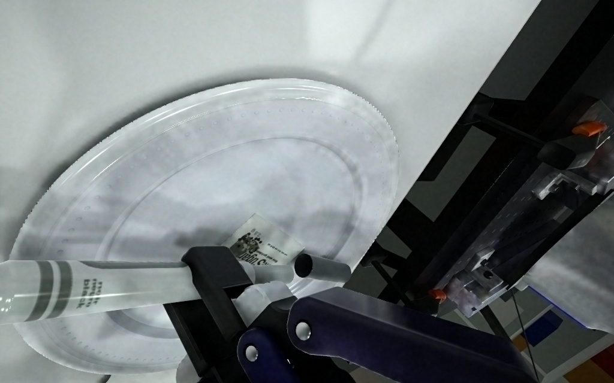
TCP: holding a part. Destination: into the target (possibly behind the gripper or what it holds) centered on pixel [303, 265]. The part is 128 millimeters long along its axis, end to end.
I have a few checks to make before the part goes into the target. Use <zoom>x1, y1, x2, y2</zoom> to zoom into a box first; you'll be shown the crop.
<zoom>230, 210, 340, 320</zoom>
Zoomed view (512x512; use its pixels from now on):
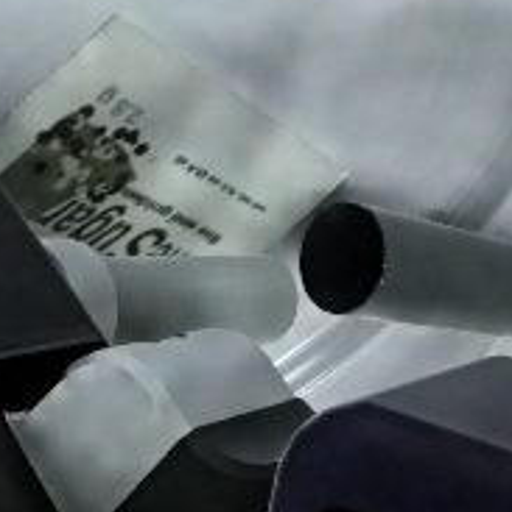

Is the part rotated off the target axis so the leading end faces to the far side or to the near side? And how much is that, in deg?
10° to the far side

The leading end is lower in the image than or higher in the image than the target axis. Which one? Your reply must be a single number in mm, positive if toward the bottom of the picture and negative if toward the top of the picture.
6.8

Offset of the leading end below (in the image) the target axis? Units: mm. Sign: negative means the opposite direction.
6.8

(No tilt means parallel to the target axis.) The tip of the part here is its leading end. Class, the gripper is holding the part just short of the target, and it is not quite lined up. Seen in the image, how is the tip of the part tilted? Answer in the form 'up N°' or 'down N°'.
up 6°

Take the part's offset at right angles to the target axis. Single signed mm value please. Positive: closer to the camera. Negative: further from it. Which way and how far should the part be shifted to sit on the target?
1.7

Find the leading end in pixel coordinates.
[261, 299]

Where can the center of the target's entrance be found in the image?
[341, 257]

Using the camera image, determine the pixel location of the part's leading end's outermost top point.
[266, 254]

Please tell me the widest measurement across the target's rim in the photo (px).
110

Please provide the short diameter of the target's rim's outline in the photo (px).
82

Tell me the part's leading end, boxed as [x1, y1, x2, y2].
[225, 254, 298, 344]

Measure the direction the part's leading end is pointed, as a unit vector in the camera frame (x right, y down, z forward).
[0.49, 0.21, 0.85]

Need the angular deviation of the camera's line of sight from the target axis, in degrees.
40

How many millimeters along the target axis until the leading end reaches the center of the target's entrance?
11.9 mm

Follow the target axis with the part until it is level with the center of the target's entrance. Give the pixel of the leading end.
[322, 308]

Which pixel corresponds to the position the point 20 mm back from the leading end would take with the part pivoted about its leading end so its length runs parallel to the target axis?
[142, 281]
